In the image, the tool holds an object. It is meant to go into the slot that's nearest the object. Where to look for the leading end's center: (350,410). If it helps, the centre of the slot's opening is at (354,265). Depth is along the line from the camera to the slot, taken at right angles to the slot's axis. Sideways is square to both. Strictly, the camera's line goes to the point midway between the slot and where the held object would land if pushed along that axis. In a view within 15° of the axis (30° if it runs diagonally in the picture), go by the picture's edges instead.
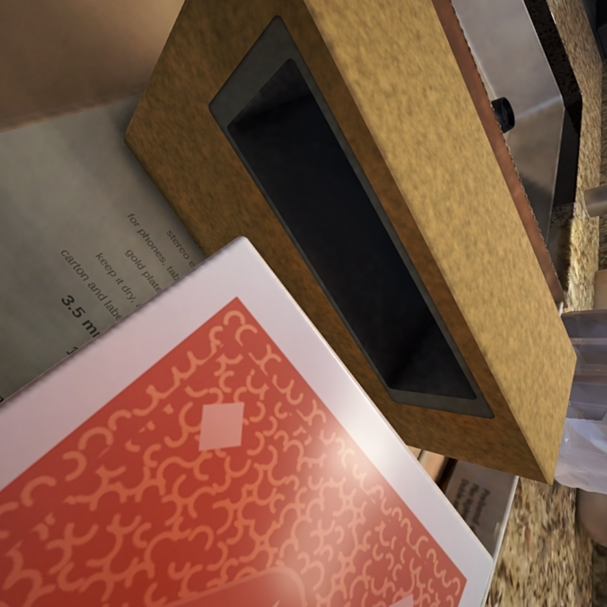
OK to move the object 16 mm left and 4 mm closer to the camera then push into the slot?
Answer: No. Tilt the object's back end 4° closer to the camera, pivoting on its leading end. Turn it 5° clockwise, as seen from its back end. Then make that move, and guide it straight in.
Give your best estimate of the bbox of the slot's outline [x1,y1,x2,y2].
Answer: [225, 53, 478, 400]
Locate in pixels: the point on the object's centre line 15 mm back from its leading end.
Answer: (289,497)
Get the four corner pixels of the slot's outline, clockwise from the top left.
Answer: (292,53), (478,400), (389,388), (225,127)
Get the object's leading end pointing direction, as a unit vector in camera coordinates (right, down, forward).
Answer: [0.60, -0.58, 0.55]
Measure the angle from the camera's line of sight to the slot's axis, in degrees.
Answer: 49
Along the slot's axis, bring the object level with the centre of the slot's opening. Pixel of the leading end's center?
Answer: (407,326)
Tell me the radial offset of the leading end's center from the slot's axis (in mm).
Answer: 16
